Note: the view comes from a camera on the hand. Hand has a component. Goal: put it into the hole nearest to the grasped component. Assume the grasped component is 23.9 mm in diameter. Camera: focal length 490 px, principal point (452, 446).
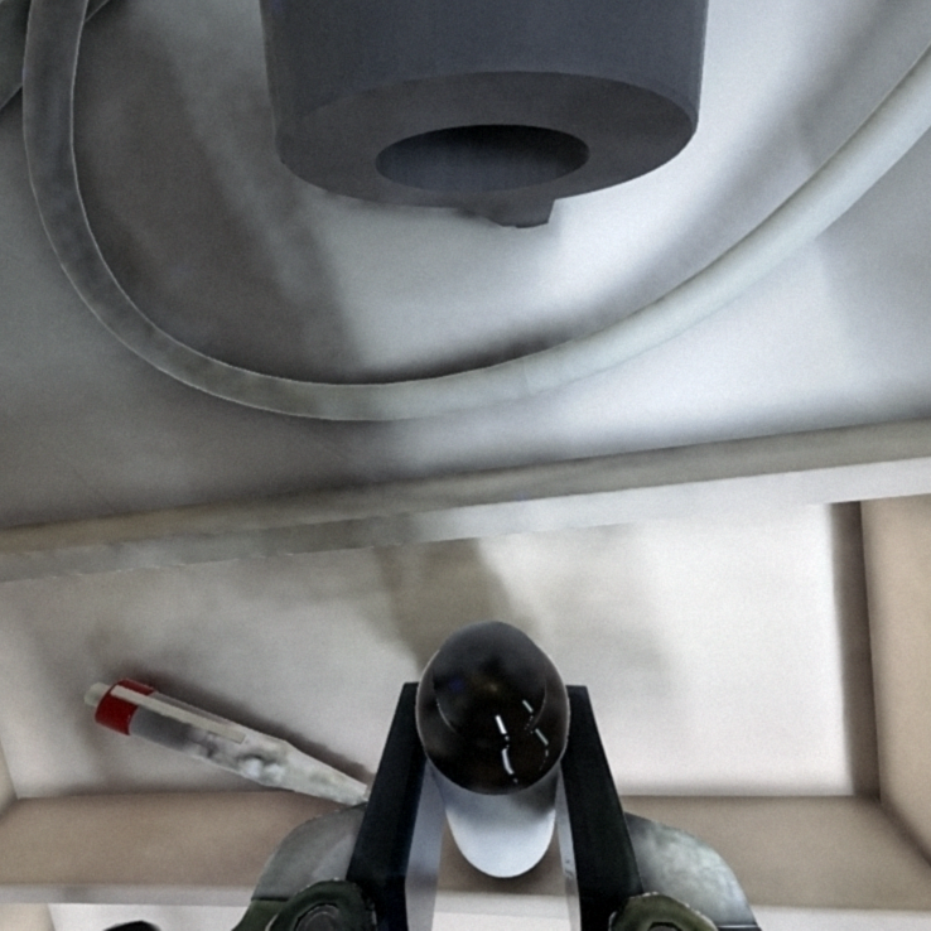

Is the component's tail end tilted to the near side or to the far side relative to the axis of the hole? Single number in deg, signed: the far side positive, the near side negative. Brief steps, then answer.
If it were straight, the component would be seen about 129° from end-on
It's seen about 155° from end-on
Its tail end leans 155 - 129 = 26° to the far side, so its leading end points to the near side
So: 26
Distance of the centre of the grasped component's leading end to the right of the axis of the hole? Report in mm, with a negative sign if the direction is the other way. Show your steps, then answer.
Leading end at (488, 671), hole at (480, 165)
Gap along the axis ≈ 66.8 mm
Pushed straight in, it lands at (483, 144)
Its miss has a component of 2.6 px right
Scale that way ≈ 8.69 px/mm
Offset = 2.6 / 8.69 = 0.3 mm
So: 0.3
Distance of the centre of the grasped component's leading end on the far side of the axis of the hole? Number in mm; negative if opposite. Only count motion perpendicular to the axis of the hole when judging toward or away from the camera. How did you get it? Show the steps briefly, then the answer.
Leading end at (488, 671), hole at (480, 165)
Gap along the axis ≈ 66.8 mm
Pushed straight in, it lands at (483, 144)
Its miss has a component of 20.6 px to the near side
Scale that way ≈ 2.8 px/mm
Offset = 20.6 / 2.8 = 7.4 mm
So: -7.4
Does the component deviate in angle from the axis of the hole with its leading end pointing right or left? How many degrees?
left, 2 deg
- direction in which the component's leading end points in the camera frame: [-0.09, -0.76, -0.64]
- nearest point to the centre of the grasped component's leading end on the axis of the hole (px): (486, 639)
